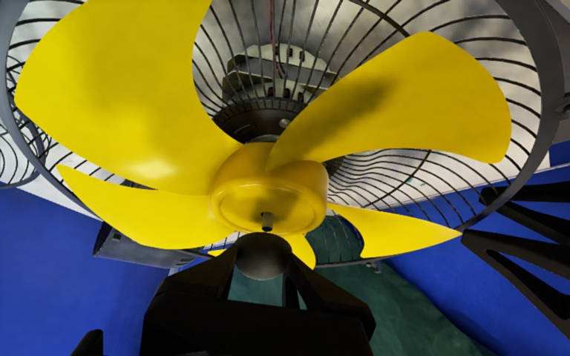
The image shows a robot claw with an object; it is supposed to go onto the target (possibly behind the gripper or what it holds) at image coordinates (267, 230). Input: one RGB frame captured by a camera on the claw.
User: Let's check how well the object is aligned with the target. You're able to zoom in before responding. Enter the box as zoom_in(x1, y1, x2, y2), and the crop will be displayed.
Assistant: zoom_in(220, 200, 330, 310)
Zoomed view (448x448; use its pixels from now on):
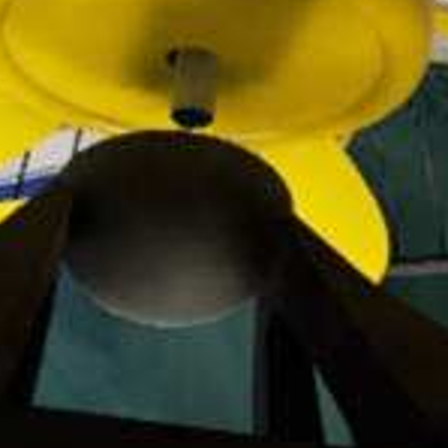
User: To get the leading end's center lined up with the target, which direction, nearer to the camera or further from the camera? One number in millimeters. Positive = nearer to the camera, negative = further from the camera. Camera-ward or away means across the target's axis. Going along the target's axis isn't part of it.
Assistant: 5.8
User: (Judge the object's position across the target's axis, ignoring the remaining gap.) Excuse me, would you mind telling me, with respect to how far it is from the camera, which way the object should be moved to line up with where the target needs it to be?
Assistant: Nearer the camera
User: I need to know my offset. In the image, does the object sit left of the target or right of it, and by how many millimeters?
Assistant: Left of it, 1.6 mm
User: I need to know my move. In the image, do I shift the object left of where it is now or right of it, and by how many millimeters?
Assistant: Right of it, 1.6 mm
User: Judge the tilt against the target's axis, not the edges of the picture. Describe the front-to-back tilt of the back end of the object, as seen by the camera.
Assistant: Leaning toward the camera
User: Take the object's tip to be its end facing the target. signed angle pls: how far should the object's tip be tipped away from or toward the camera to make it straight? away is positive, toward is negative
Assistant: -16°
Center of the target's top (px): (192, 121)
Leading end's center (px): (173, 208)
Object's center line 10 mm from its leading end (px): (167, 266)
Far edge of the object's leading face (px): (166, 276)
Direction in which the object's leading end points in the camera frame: [0.03, -0.64, 0.77]
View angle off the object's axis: 55 degrees
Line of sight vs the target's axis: 66 degrees
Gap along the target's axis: 11.8 mm
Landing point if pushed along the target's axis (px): (180, 135)
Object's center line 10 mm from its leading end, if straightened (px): (166, 274)
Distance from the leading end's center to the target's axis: 6.0 mm
